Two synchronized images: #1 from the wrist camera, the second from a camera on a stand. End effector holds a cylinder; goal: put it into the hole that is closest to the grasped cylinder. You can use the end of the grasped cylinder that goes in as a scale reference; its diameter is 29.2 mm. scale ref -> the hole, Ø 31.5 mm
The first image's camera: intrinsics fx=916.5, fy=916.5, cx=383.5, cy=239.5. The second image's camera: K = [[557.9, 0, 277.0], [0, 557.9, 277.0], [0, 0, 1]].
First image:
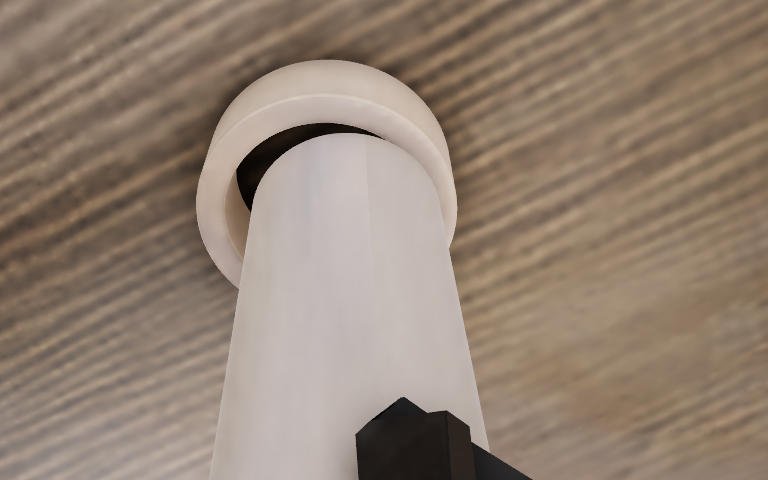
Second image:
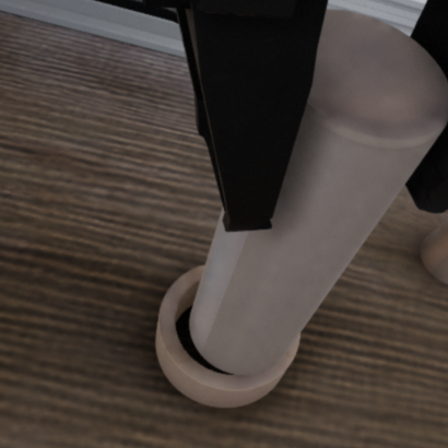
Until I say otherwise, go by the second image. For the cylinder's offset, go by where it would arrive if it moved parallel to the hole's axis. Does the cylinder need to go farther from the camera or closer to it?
Farther from the camera, by 0.8 mm.

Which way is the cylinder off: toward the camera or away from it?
Toward the camera, 0.8 mm.

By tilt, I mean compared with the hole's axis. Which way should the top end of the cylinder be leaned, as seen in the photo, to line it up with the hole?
Left

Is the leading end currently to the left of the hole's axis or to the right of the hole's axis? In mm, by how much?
Right, 2.9 mm
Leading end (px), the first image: [346, 218]
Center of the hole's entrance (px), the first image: [327, 217]
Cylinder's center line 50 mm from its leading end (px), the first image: [350, 445]
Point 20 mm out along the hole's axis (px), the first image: [322, 291]
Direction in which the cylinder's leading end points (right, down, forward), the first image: [-0.04, -0.52, 0.86]
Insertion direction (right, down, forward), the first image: [-0.02, -0.53, 0.85]
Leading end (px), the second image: [240, 326]
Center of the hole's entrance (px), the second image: [231, 321]
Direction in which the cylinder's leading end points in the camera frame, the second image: [-0.26, 0.51, 0.82]
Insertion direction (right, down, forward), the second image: [-0.24, 0.52, 0.82]
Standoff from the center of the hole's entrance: 0.5 mm
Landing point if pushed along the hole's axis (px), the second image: [240, 327]
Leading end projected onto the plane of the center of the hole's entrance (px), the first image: [346, 216]
